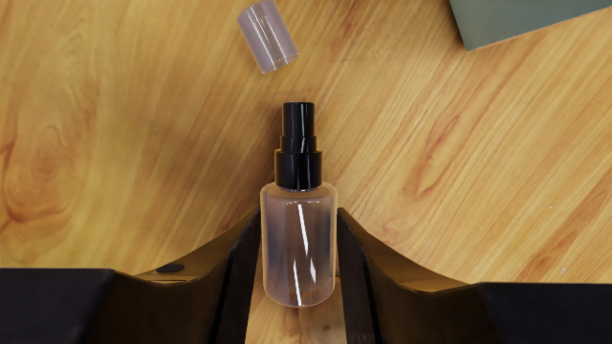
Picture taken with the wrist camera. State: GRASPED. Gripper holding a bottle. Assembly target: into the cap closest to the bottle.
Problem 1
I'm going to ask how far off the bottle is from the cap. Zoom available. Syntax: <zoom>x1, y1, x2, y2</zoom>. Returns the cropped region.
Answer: <zoom>160, 20, 380, 240</zoom>
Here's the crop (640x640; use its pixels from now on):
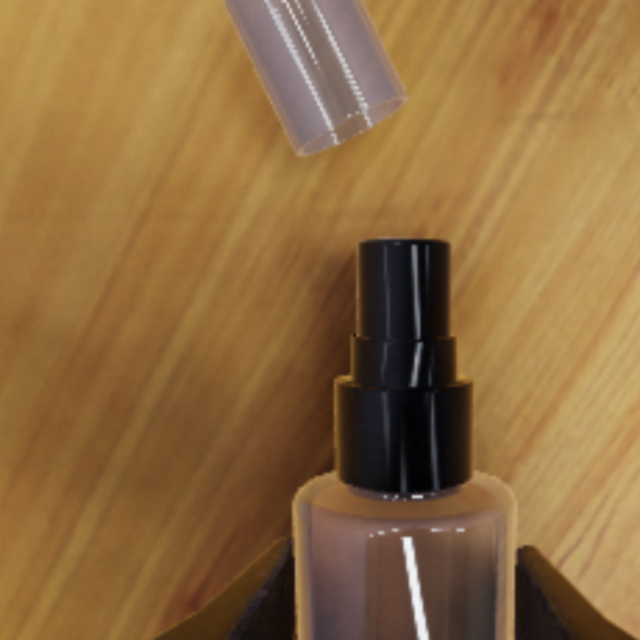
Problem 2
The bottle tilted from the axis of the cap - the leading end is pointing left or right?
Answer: Right
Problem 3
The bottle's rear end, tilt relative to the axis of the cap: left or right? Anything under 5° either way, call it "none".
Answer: Left
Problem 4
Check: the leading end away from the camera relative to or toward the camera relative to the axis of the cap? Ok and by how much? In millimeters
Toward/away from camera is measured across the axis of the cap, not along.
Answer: Hard to tell from this view: somewhere between 10.0 mm toward and 2.0 mm away. A closer look or another angle would help.
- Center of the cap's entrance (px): (352, 127)
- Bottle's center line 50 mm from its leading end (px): (405, 546)
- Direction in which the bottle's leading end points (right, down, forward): [0.00, -0.98, -0.22]
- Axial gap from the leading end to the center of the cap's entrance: 18.7 mm
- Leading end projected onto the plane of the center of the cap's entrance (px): (348, 124)
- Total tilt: 26°
